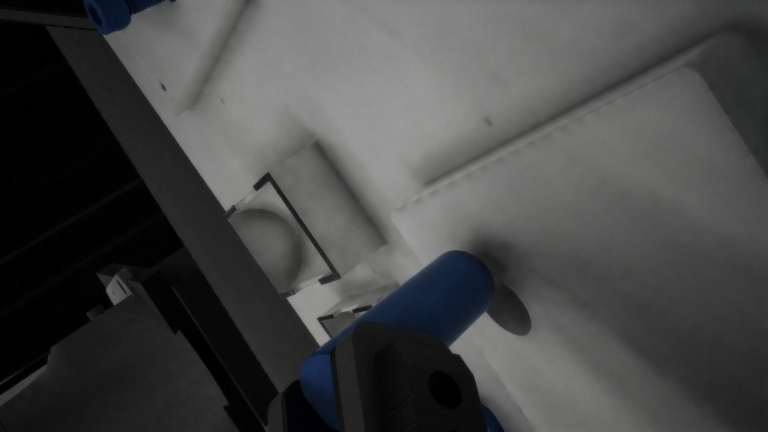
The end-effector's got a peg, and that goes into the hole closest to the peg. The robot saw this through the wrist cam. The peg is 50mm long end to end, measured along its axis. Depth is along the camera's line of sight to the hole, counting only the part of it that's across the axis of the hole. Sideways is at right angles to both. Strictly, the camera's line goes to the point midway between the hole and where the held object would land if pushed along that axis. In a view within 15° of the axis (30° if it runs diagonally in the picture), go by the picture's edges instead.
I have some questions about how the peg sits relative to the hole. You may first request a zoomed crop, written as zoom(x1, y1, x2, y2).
zoom(350, 150, 580, 380)
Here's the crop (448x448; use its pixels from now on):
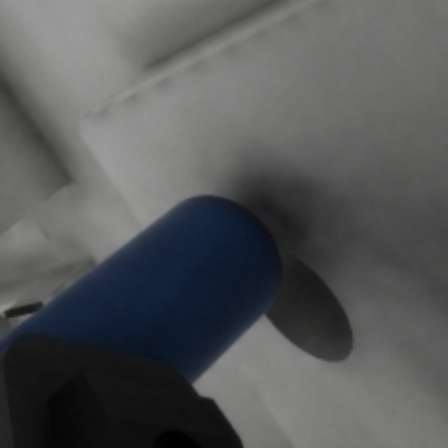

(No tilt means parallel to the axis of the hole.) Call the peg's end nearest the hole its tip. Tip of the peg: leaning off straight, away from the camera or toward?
Away

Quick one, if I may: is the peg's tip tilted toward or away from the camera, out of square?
Away

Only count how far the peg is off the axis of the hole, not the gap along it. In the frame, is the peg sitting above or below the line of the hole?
Above

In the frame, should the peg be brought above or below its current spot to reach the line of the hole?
Below

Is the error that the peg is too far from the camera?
No

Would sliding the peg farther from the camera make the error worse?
No
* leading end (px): (220, 258)
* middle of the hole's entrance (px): (296, 305)
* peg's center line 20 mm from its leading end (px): (137, 330)
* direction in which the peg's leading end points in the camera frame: [0.52, -0.31, 0.80]
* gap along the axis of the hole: 7 mm
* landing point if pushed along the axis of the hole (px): (261, 223)
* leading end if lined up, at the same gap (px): (257, 340)
